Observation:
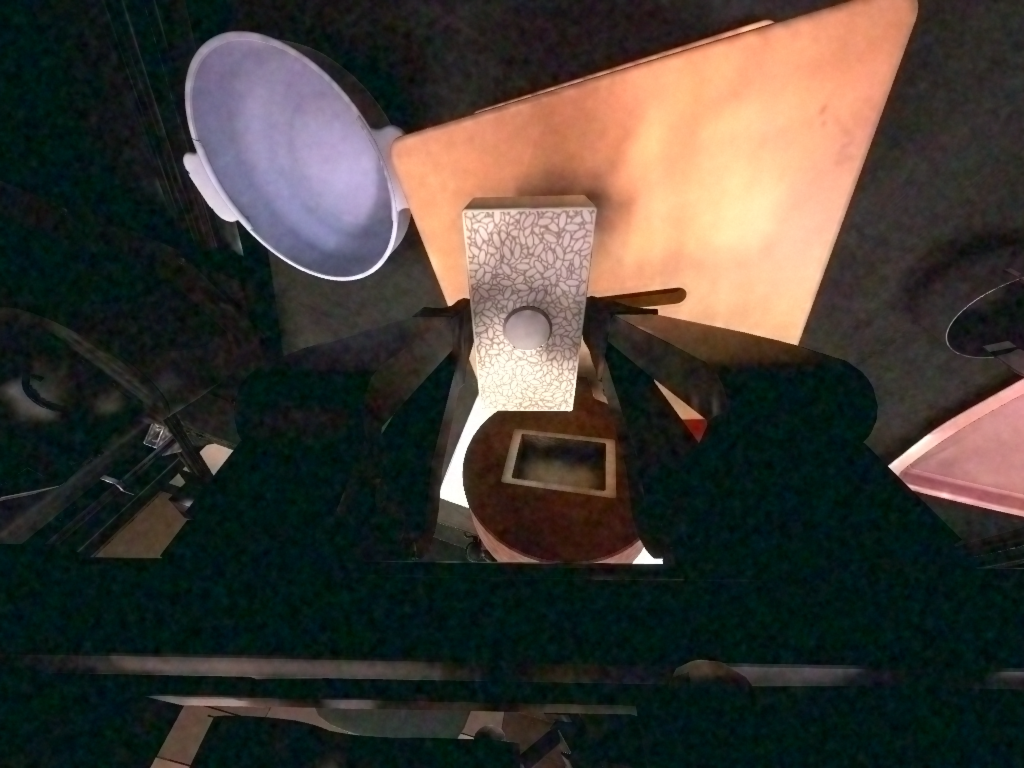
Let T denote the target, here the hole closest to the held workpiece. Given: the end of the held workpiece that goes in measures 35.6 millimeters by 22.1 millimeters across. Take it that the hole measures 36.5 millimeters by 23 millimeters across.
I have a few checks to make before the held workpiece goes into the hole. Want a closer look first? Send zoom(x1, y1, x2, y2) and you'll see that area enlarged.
zoom(380, 60, 900, 580)
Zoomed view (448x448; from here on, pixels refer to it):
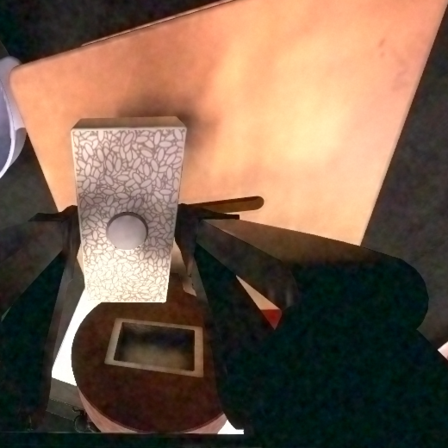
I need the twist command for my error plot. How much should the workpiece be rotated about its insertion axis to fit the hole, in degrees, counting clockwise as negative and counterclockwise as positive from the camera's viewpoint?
-10°
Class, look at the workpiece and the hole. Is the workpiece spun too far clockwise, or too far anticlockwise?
anticlockwise
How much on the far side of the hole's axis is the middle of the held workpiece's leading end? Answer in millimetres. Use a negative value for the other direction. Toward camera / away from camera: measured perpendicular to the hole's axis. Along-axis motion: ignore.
16.8
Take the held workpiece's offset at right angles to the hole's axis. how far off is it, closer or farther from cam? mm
farther, 16.8 mm
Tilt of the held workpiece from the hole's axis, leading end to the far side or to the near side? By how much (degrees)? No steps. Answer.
near side, 6°
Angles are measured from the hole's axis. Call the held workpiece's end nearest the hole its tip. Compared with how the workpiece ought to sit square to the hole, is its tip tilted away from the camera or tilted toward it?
Toward it
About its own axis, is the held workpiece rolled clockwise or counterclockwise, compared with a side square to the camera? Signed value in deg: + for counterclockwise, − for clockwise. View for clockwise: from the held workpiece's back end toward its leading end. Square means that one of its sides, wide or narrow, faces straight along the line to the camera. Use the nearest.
1
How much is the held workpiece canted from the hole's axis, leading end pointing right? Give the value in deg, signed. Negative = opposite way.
-3
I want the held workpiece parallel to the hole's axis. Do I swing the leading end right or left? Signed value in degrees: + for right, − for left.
3
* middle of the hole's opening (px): (155, 344)
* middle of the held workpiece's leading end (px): (125, 287)
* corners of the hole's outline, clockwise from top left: (122, 321), (194, 330), (194, 371), (113, 360)
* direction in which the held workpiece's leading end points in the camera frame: [0.01, 0.81, 0.58]
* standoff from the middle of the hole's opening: 21.9 mm
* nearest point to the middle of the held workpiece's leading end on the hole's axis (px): (156, 314)
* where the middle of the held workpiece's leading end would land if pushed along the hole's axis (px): (127, 317)
